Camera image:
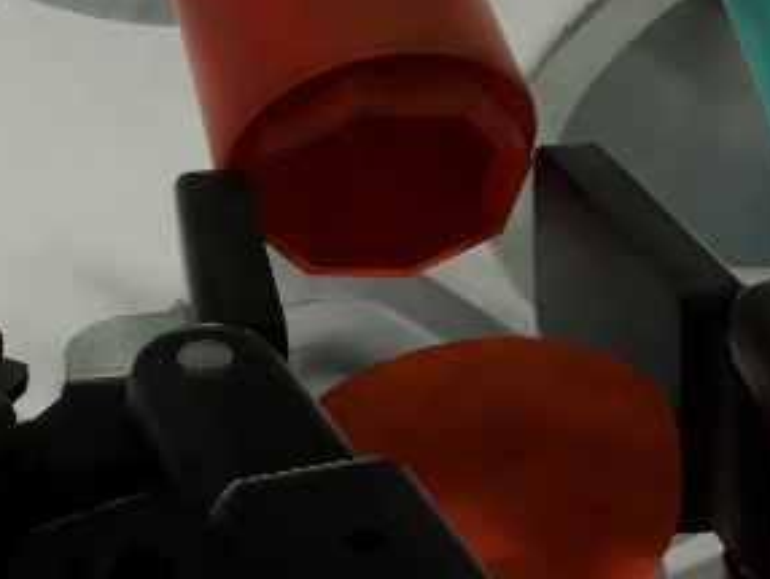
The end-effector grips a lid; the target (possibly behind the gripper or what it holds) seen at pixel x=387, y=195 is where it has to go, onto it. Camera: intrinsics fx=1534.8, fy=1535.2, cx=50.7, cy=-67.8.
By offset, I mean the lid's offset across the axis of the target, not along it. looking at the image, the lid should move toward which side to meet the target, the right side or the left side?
the left side

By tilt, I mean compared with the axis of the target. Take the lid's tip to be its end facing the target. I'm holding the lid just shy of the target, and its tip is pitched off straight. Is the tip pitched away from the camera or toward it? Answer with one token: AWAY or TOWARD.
AWAY

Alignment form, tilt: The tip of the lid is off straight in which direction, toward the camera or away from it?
The tip is off straight by 7° away from the camera.

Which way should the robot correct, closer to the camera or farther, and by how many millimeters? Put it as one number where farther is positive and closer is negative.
+2.9 mm

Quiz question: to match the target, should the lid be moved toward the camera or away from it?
Away from it
